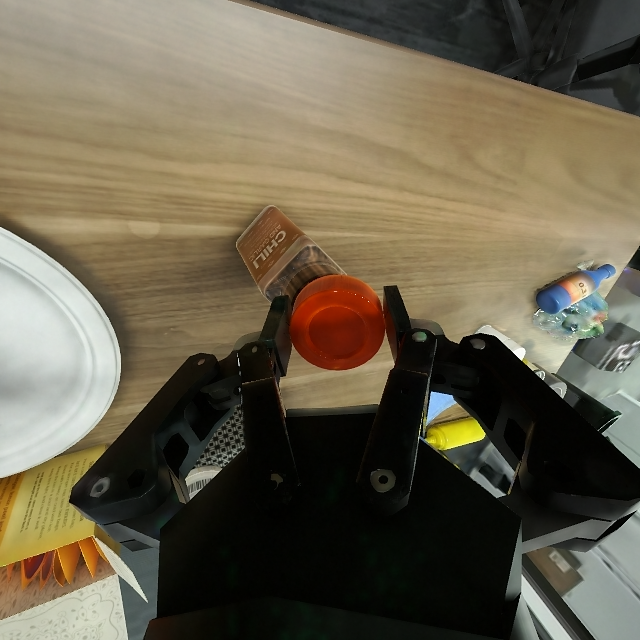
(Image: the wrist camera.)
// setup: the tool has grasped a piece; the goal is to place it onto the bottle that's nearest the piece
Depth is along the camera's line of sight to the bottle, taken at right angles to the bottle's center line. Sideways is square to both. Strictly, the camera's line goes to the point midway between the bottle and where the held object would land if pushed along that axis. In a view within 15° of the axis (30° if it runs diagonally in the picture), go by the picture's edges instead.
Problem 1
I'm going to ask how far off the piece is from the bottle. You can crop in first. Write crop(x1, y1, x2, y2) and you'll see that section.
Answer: crop(250, 240, 420, 410)
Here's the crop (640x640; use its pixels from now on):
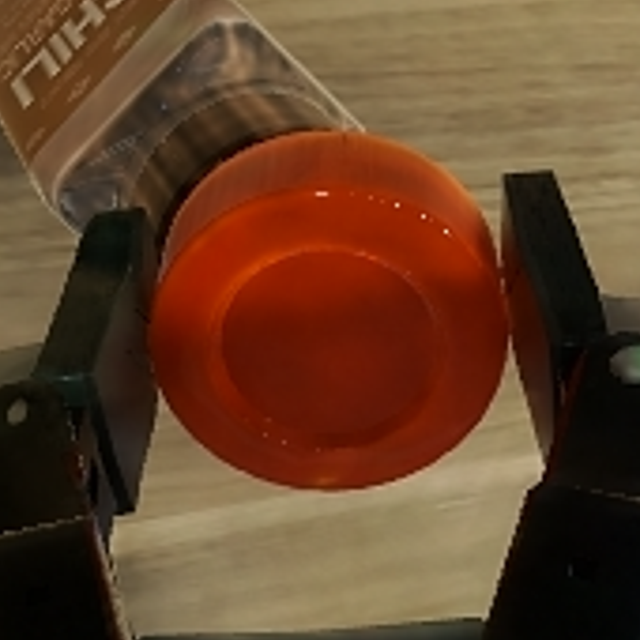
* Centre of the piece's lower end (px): [328, 287]
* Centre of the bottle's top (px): [273, 243]
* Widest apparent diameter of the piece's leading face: 337 px
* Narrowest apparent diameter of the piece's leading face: 294 px
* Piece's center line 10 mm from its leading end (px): [327, 326]
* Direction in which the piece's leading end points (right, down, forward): [0.07, -0.50, 0.87]
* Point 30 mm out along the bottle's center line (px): [368, 359]
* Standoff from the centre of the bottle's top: 18 mm
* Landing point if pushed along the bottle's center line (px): [275, 223]

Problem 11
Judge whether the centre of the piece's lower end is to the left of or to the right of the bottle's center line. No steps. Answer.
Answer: Right

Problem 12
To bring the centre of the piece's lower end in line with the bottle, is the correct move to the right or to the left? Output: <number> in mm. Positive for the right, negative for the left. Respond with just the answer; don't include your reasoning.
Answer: -2

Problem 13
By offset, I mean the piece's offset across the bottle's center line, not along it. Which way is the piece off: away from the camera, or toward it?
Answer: toward

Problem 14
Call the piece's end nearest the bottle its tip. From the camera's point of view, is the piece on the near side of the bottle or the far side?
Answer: The near side.

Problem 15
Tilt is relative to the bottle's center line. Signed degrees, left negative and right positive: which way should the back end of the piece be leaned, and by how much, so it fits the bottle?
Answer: +19°

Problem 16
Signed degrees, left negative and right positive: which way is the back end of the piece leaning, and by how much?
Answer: -19°

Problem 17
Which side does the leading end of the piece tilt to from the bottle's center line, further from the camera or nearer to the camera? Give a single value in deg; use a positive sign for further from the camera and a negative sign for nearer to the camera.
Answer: 19
